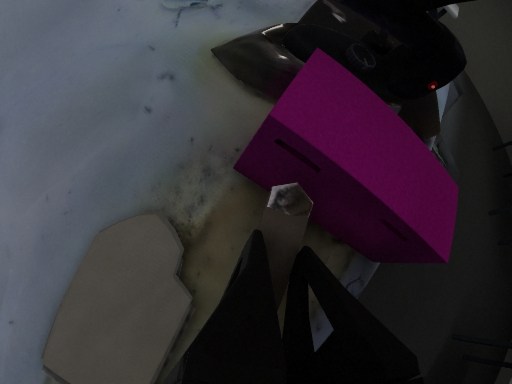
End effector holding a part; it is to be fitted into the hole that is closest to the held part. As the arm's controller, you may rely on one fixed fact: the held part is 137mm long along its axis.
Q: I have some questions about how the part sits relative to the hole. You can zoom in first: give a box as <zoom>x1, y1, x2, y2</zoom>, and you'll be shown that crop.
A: <zoom>180, 100, 400, 320</zoom>
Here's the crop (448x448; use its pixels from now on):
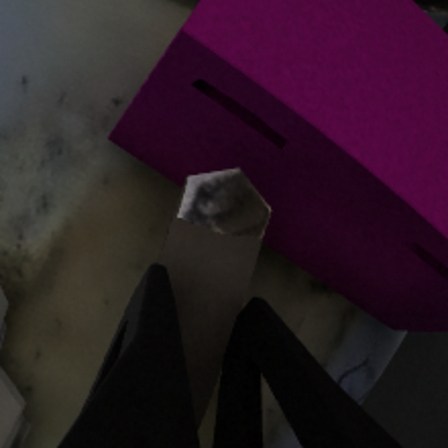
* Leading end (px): (237,168)
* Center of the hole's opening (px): (243,113)
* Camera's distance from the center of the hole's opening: 11.3 cm
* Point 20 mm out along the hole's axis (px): (205,182)
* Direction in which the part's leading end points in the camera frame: [0.31, -0.93, 0.17]
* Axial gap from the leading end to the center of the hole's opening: 5.8 mm
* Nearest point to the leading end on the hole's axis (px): (232,132)
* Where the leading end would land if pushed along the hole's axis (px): (246,150)

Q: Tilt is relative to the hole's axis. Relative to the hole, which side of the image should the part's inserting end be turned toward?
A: Right

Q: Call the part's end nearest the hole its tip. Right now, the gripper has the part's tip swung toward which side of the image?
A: Left

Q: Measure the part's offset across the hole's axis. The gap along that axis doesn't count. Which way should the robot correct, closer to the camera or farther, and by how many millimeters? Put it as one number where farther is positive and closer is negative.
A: -15.3 mm

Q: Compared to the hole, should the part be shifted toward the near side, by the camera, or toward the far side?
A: Toward the near side, 15.3 mm.

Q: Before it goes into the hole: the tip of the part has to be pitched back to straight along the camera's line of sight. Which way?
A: Away from the lens

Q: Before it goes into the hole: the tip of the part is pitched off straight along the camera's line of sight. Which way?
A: Toward the lens
